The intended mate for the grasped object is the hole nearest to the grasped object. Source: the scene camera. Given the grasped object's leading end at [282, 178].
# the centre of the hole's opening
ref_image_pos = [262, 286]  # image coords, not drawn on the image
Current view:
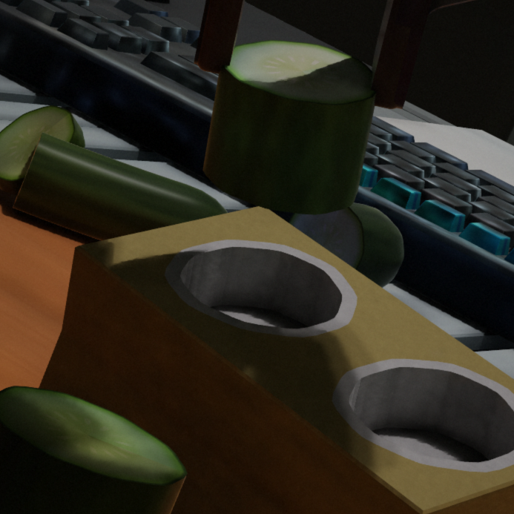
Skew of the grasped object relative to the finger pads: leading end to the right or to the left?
Right
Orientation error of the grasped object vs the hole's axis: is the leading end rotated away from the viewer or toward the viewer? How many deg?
1° toward
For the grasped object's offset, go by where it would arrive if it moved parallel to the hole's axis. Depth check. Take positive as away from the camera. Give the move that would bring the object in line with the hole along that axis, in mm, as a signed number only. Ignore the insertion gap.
-2.7
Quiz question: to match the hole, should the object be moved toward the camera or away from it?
Toward it
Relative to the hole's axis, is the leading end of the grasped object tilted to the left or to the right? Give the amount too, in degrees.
1° right
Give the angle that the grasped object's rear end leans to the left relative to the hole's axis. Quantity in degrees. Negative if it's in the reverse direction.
1
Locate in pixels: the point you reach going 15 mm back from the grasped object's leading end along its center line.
[294, 108]
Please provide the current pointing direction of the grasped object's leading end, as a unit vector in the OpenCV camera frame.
[-0.15, 0.88, 0.45]
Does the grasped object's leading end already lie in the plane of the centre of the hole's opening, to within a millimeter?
No
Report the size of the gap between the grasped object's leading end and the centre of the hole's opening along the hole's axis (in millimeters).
22.7
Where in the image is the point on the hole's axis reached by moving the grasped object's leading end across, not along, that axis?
[283, 184]
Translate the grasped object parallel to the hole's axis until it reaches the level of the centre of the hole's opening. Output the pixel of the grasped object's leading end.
[261, 279]
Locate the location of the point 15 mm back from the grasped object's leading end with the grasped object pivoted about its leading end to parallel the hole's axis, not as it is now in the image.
[296, 109]
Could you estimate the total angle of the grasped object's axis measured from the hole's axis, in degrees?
1
